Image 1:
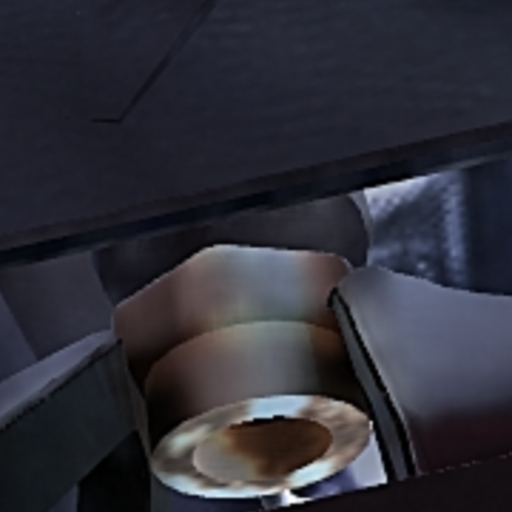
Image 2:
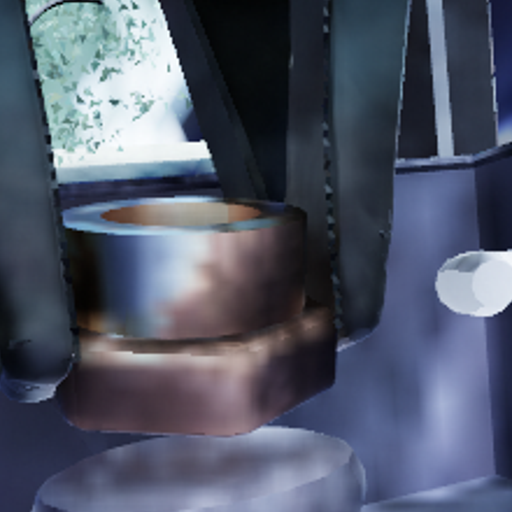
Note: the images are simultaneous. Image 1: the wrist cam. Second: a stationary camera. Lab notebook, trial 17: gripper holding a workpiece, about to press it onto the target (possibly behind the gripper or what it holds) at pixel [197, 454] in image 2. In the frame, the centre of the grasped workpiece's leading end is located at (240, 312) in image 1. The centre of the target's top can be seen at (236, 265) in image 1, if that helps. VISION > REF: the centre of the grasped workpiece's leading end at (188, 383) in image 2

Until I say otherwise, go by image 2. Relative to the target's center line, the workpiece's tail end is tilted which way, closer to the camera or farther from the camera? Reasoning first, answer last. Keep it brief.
If it were straight, the workpiece would be seen about 83° from end-on
It's seen about 69° from end-on
Its tail end leans 83 - 69 = 14° closer to the camera, so its leading end points farther from the camera
Final answer: closer
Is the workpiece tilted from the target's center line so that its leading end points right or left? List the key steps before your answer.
Leading end at (188, 383)
10 mm back along its center line: (184, 280)
If it were straight, that would be at (176, 278)
The difference has a component of 7.7 px right
At about 10.91 px/mm, that's 7.7 / 10.91 = 0.7 mm
Its tail end leans asin(0.7 / 10) = 4° that way, so its leading end points left
Final answer: left
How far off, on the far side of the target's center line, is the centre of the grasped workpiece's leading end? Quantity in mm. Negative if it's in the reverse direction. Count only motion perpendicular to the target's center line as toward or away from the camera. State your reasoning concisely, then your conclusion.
Image 2: leading end at (188, 383), target at (197, 454)
Image 1: leading end at (240, 312), target at (236, 265)
Let g be the gap along the axis, d the offset away from image 2's camera, and s the offset to the right in image 2
s ≈ 0.0 mm
In image 2 it looks 6.8 mm out along the axis: 0.98 g + 0.22 d = 6.8
In image 1 it looks 5.0 mm out along the axis: 0.66 g - 0.75 d + 0.09 s = 5.0
Solving: g = 7.0 mm, d = -0.5 mm
Final answer: -0.5
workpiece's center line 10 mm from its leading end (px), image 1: (253, 395)
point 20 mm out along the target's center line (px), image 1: (251, 400)
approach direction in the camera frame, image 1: [-0.10, -0.62, 0.78]
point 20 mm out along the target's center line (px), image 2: (172, 246)
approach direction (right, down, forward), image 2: [0.11, 0.99, 0.12]
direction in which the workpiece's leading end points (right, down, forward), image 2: [0.00, 0.93, 0.36]
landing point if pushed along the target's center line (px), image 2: (197, 455)
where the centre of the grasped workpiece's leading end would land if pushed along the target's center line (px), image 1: (235, 268)
